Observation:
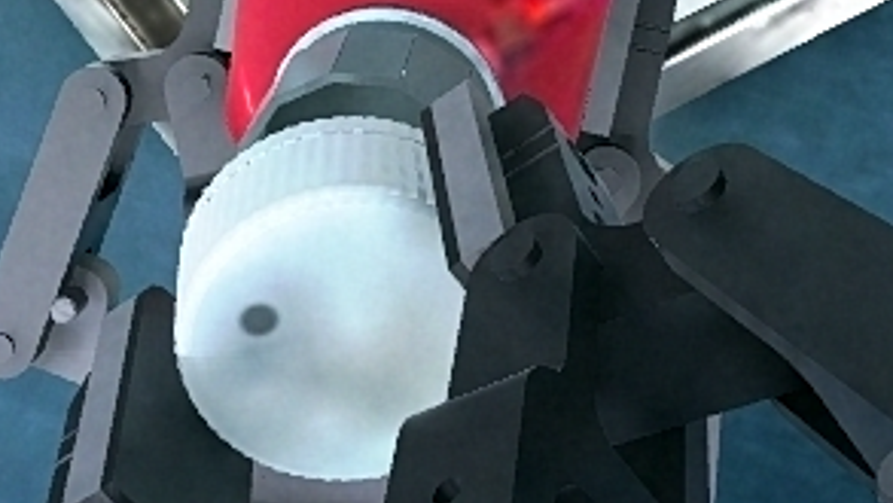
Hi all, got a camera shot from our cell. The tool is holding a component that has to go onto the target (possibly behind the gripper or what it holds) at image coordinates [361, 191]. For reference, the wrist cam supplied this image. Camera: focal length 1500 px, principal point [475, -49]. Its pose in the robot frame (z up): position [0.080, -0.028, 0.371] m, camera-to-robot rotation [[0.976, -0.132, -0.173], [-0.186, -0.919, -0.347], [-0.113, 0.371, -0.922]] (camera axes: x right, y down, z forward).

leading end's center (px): [346, 258]
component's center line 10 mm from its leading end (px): [350, 305]
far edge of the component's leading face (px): [303, 391]
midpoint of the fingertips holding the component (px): [335, 272]
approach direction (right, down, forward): [0.11, -0.37, 0.92]
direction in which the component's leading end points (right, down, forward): [-0.13, -0.36, 0.92]
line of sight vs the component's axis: 33 degrees
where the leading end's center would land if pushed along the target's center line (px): [365, 203]
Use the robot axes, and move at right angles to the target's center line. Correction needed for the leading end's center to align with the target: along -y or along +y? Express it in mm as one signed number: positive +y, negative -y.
1.8
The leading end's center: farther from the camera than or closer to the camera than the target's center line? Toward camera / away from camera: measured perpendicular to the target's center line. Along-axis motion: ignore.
farther
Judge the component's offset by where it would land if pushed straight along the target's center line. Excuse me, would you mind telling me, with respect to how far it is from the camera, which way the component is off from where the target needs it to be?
Too far from the camera
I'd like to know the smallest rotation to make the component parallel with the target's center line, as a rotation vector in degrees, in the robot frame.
[-2, -14, 0]
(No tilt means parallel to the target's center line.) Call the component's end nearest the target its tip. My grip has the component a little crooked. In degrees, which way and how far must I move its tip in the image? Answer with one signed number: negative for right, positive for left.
-13°
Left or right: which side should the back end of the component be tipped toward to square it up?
Left
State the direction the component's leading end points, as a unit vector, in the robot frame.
[-0.24, 0.04, -0.97]
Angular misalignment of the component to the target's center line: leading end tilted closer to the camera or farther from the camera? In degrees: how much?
5 degrees farther
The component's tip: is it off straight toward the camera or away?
Away, by 5°.
